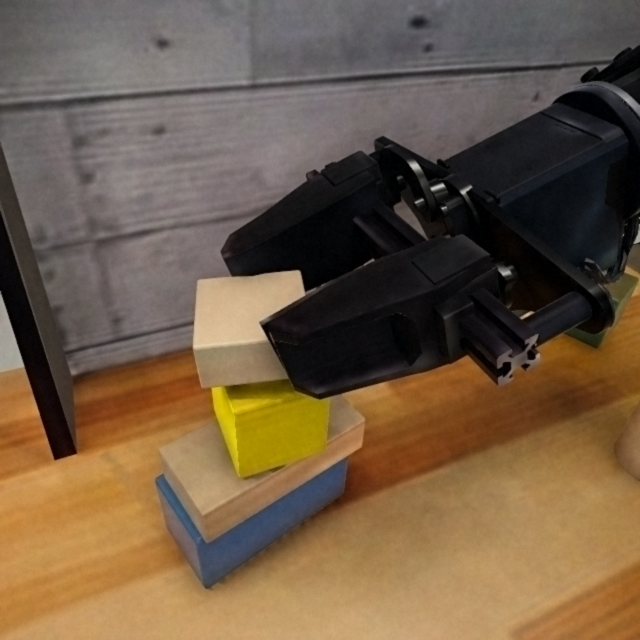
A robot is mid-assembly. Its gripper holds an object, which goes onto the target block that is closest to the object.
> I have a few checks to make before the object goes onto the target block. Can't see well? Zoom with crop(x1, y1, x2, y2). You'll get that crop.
crop(130, 300, 380, 550)
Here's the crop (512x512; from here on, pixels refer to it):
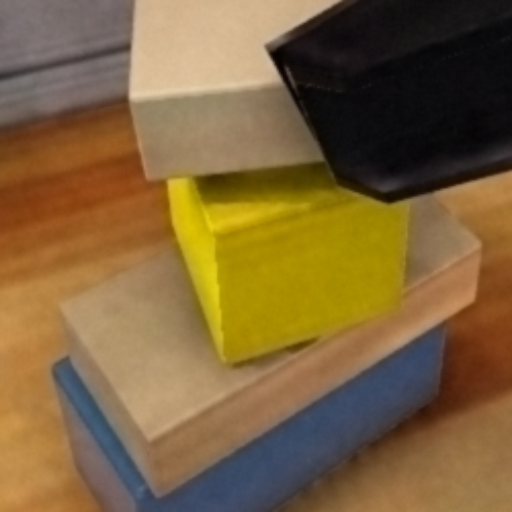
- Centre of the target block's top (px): (279,128)
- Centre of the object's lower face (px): (258,94)
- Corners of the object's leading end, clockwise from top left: (152,38), (353,17), (380,157), (146,184)
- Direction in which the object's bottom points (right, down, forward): [0.02, 0.79, 0.62]
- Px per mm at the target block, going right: 7.3
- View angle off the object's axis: 50°
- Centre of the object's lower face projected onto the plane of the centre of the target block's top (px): (260,124)

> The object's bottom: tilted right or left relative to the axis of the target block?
Right

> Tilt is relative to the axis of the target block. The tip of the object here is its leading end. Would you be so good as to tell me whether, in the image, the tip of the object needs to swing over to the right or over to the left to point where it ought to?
It needs to swing 3° over to the left.

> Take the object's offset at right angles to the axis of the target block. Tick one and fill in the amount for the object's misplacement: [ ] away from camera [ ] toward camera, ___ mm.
Away from camera, 1.0 mm

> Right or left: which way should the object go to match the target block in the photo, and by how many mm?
Right, 2.6 mm

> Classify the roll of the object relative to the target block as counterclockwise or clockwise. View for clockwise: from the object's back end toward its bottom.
Clockwise

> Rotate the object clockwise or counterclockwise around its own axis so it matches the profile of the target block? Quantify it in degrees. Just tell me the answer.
Counterclockwise, 15°

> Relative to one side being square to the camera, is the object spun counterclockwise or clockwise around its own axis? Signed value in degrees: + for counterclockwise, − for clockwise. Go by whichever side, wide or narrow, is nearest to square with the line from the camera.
-2

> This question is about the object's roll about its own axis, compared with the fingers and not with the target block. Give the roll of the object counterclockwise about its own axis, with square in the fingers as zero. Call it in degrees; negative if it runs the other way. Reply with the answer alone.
-14
